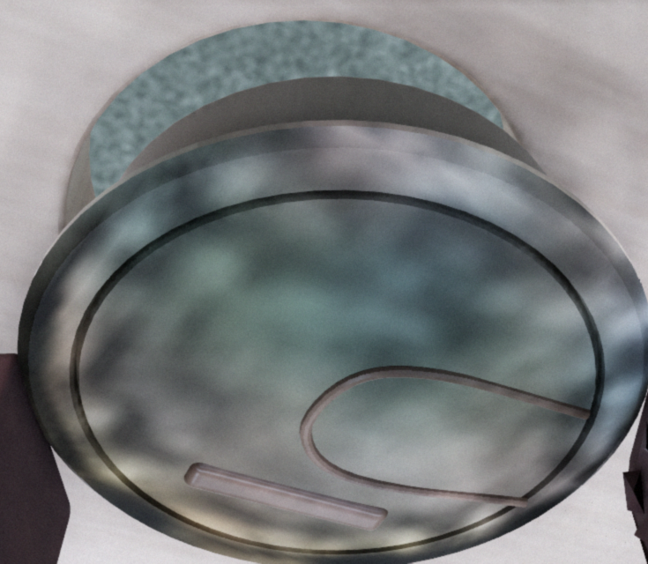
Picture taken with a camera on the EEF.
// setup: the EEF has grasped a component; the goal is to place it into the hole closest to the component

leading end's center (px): (337, 284)
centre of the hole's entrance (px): (306, 251)
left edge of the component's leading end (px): (102, 293)
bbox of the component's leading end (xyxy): [98, 73, 572, 436]
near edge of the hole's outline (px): (285, 20)
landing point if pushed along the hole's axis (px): (334, 250)
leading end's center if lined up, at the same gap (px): (308, 286)

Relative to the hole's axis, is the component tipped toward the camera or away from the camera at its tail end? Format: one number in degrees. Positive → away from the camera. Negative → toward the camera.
6

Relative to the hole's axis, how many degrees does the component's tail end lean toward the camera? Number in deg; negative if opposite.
-6

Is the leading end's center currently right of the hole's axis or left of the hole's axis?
right

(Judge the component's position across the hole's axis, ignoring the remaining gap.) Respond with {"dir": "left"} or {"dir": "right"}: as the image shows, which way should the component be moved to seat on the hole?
{"dir": "left"}

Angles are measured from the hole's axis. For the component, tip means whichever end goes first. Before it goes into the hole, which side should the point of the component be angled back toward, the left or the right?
It should be angled back toward the left.
